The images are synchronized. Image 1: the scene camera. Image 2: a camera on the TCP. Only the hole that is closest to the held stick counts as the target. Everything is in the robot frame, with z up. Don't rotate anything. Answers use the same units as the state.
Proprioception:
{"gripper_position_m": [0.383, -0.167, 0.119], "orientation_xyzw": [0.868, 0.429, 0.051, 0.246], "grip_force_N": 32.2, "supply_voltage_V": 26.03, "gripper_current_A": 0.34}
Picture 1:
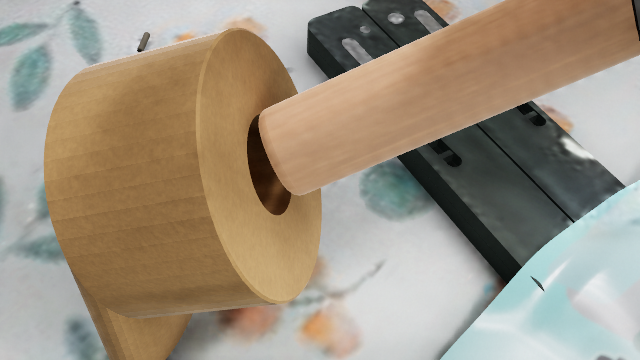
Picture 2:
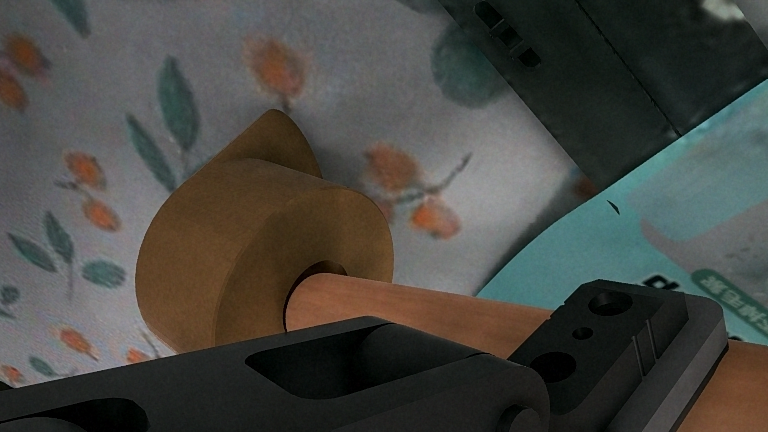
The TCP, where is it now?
[0.383, -0.167, 0.119]
